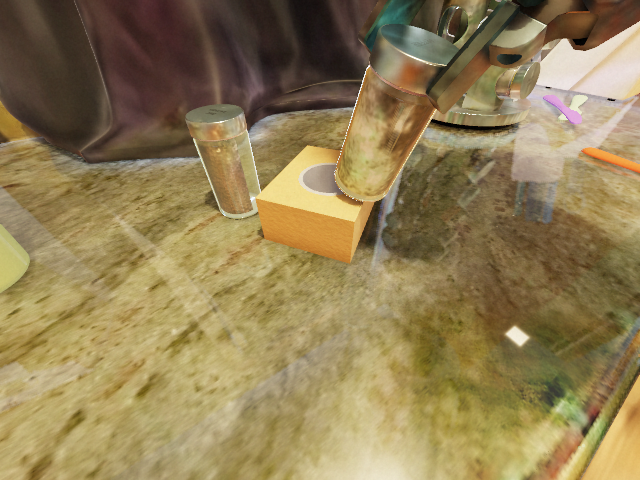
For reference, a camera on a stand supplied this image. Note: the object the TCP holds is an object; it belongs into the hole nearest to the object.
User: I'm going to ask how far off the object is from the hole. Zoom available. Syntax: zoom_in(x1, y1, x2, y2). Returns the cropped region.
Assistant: zoom_in(250, 20, 510, 280)
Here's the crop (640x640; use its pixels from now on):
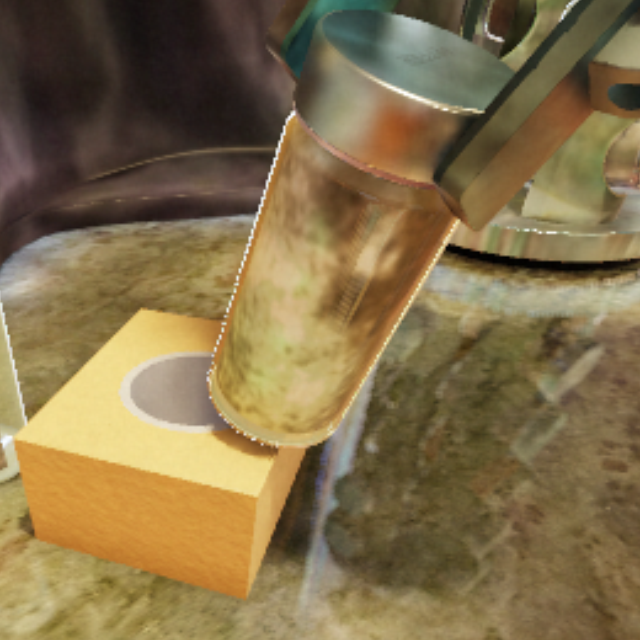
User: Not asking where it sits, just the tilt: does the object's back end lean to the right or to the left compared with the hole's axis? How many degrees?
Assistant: right, 13°
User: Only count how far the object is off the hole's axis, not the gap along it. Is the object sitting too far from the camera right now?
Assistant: No
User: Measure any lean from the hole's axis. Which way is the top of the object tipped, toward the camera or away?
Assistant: toward
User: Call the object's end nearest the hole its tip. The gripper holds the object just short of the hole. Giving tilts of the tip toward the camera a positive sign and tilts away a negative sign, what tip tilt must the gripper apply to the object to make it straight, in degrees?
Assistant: +11°
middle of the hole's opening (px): [196, 388]
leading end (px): [272, 399]
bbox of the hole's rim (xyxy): [129, 355, 263, 425]
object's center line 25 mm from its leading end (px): [301, 335]
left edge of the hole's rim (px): [130, 385]
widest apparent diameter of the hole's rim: 134 px
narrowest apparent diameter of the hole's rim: 70 px
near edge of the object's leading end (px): [269, 448]
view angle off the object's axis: 50°
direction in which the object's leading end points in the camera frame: [-0.19, 0.53, 0.83]
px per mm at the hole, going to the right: 2.9
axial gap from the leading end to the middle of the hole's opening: 6.4 mm
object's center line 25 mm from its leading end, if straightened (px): [281, 324]
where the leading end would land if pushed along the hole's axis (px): [270, 416]
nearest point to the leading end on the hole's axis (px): [196, 371]
